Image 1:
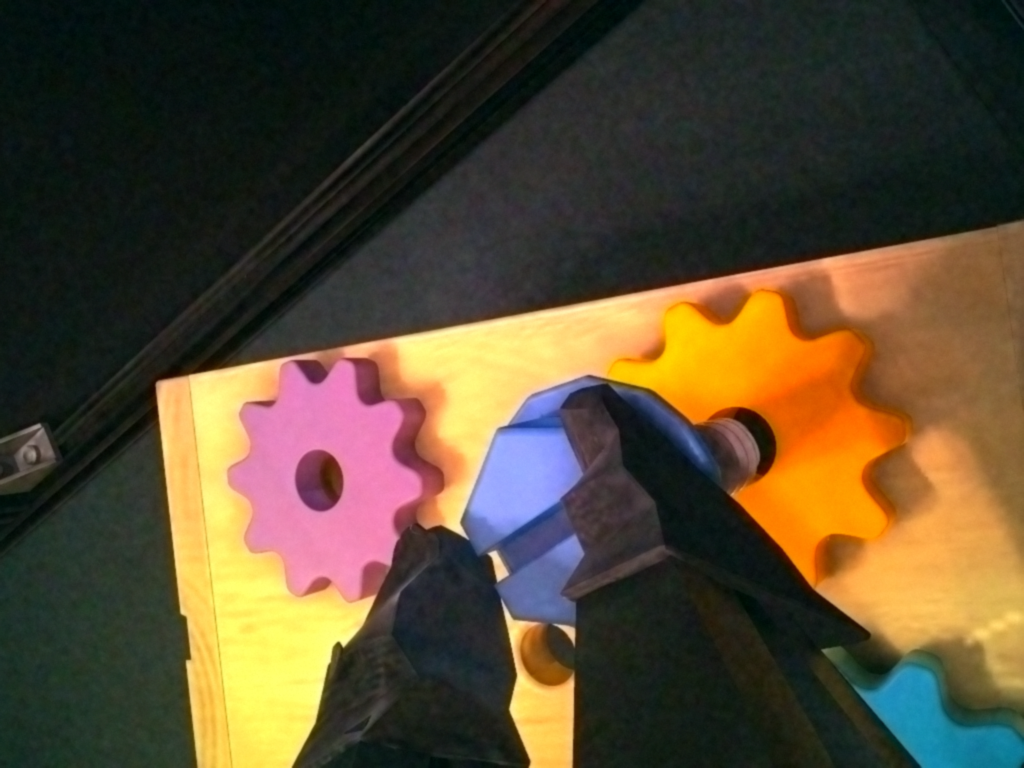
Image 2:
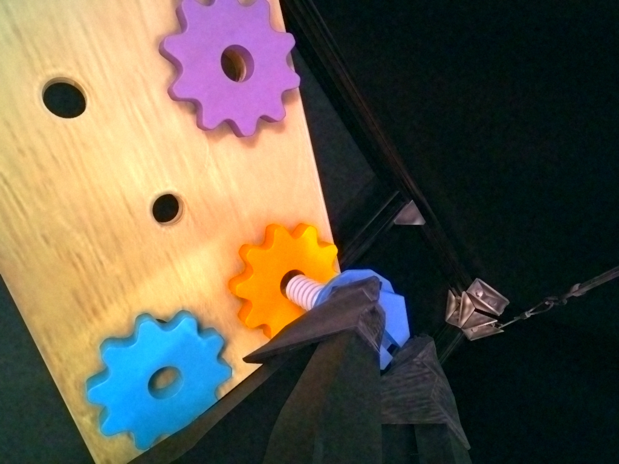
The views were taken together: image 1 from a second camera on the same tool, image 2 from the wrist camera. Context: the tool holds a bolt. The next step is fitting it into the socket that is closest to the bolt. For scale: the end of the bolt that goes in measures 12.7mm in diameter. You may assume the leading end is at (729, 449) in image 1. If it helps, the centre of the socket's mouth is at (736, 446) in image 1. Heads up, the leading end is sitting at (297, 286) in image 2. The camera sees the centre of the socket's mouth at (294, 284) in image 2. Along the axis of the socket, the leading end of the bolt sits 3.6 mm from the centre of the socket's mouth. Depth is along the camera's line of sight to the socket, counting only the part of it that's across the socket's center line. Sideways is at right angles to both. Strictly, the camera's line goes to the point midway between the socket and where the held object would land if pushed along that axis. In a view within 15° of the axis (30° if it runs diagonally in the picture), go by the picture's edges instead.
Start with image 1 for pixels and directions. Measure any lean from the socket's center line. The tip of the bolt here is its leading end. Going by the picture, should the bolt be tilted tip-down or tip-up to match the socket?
tip-down

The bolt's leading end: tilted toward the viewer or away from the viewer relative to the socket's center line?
toward

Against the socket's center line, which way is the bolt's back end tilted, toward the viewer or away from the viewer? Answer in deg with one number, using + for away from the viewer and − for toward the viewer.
5
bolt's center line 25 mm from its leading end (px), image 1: (668, 474)
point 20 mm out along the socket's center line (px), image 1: (698, 456)
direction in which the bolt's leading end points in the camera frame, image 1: [0.54, -0.09, 0.84]
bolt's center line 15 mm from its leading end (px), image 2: (313, 294)
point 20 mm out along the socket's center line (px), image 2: (317, 297)
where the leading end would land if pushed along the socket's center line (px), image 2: (293, 284)
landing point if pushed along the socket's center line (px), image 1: (735, 447)
